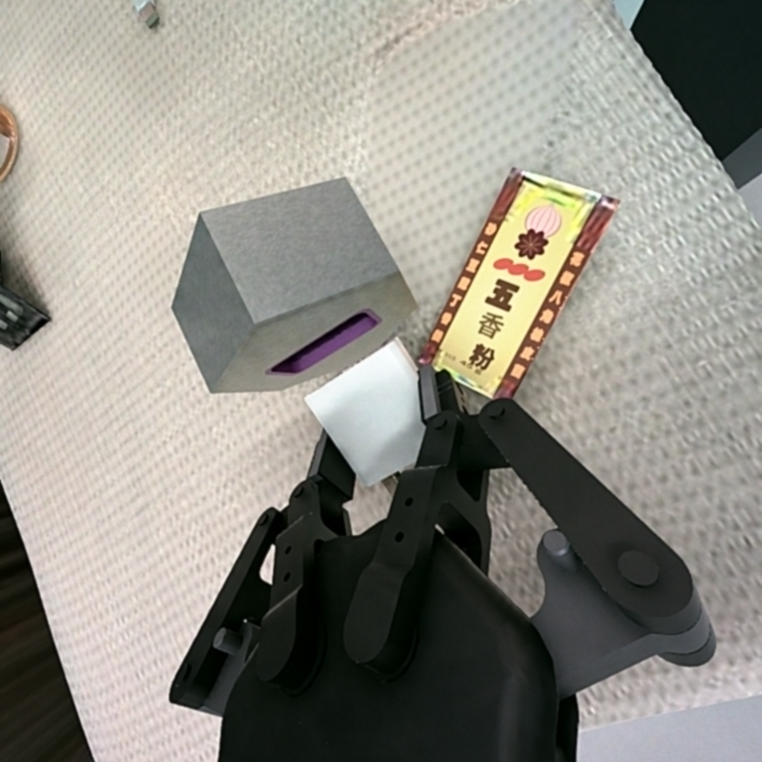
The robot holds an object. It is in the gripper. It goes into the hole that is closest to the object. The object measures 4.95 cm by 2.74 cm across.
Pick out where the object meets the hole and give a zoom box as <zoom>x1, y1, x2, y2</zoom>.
<zoom>200, 260, 470, 530</zoom>
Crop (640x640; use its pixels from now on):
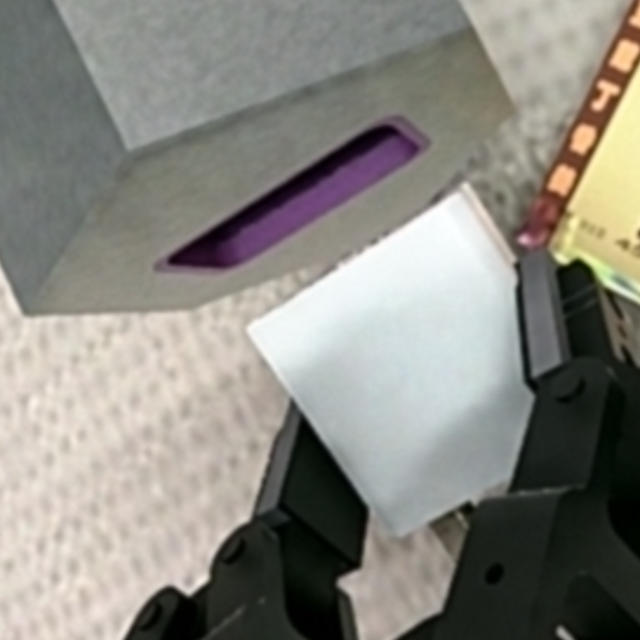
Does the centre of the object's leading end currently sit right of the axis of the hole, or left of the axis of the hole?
Right
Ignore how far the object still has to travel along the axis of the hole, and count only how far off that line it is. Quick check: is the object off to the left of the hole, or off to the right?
It's off to the right.
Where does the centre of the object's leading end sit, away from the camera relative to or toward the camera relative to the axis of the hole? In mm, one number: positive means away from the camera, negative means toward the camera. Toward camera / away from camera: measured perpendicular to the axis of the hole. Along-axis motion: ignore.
0
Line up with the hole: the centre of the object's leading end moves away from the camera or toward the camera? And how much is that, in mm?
0 mm
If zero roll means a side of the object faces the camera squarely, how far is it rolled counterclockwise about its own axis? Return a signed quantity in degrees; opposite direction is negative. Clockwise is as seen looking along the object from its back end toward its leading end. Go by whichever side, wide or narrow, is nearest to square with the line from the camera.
14
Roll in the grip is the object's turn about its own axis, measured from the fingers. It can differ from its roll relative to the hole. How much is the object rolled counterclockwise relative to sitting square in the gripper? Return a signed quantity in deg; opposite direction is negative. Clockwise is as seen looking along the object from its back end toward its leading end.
-10
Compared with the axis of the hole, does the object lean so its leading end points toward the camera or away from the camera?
Toward
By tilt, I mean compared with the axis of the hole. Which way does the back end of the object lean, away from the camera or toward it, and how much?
Away from the camera, 14 degrees.
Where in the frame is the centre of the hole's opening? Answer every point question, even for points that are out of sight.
[298, 204]
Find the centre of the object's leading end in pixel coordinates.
[359, 252]
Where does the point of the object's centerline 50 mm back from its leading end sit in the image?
[493, 454]
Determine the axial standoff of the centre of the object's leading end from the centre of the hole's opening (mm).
14 mm
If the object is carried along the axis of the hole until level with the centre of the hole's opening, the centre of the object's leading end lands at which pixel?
[326, 190]
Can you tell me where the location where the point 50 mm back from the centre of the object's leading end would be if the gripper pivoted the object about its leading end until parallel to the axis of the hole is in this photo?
[480, 480]
